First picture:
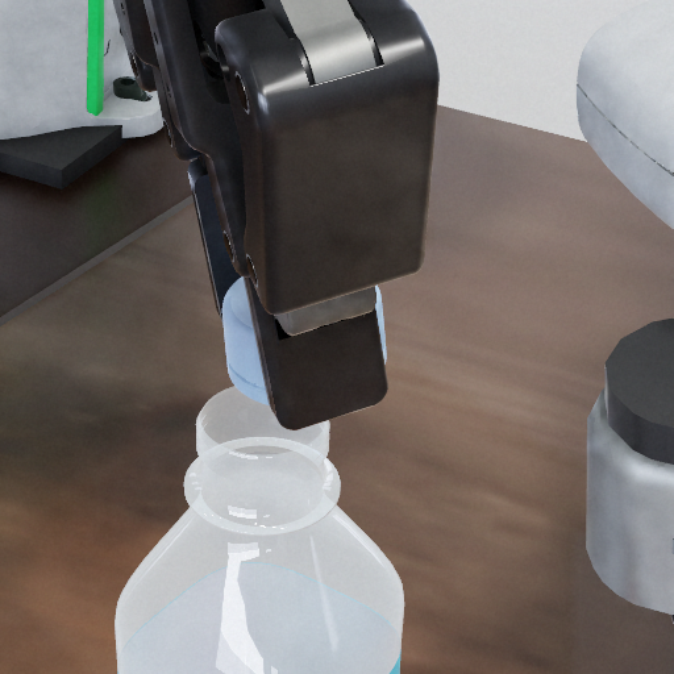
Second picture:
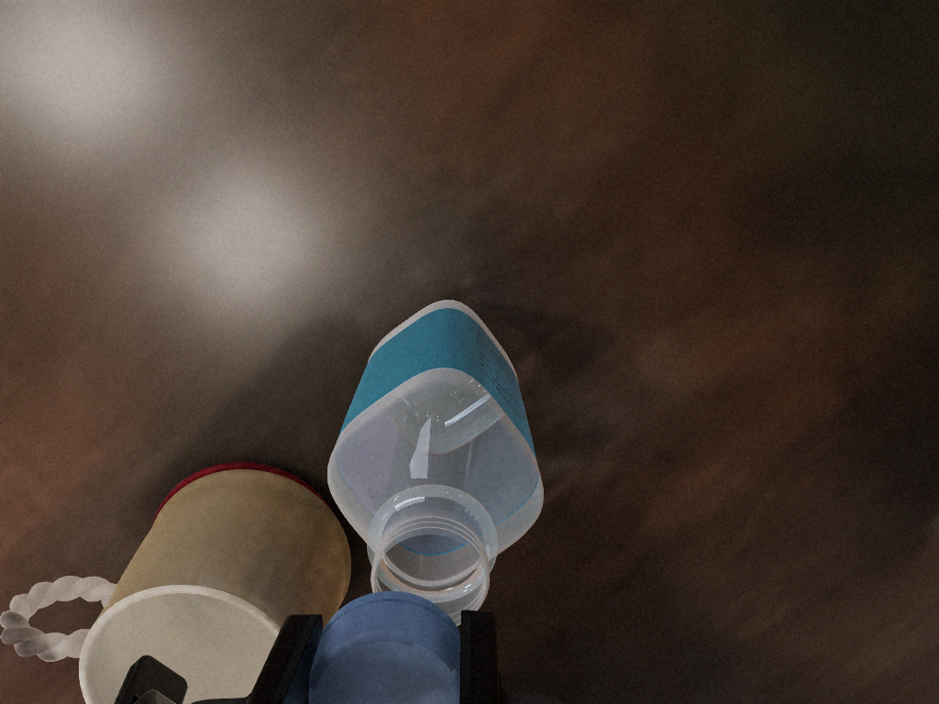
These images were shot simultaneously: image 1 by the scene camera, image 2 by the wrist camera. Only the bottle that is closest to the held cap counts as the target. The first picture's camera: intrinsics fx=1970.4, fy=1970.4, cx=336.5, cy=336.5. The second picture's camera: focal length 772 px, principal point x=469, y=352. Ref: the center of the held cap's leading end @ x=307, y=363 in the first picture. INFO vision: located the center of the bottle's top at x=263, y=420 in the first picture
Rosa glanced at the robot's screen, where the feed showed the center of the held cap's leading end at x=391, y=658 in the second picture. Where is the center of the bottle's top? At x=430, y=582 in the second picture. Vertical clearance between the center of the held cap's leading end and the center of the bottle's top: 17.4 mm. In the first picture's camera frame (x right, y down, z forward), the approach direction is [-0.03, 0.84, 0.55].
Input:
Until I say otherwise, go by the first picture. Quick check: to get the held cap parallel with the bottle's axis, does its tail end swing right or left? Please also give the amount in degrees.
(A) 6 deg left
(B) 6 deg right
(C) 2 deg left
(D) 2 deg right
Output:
B

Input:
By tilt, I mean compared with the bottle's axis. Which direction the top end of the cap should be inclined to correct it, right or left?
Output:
It should be inclined to the right.

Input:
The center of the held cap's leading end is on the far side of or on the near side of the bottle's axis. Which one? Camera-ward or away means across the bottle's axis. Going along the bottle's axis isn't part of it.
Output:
near side

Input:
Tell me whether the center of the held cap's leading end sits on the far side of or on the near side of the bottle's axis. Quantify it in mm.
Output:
5.0 mm to the near side

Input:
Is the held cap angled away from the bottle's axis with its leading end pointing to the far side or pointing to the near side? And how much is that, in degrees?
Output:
2 deg to the far side

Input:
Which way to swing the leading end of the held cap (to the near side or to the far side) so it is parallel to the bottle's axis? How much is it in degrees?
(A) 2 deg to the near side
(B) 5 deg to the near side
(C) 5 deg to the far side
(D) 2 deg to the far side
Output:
A
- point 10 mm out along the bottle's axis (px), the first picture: x=263, y=379
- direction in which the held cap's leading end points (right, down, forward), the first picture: [0.07, 0.82, 0.57]
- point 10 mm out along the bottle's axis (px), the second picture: x=428, y=609
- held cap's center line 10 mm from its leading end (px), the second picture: x=387, y=688
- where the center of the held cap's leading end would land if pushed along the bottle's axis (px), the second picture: x=398, y=608
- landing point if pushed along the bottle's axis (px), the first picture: x=305, y=435
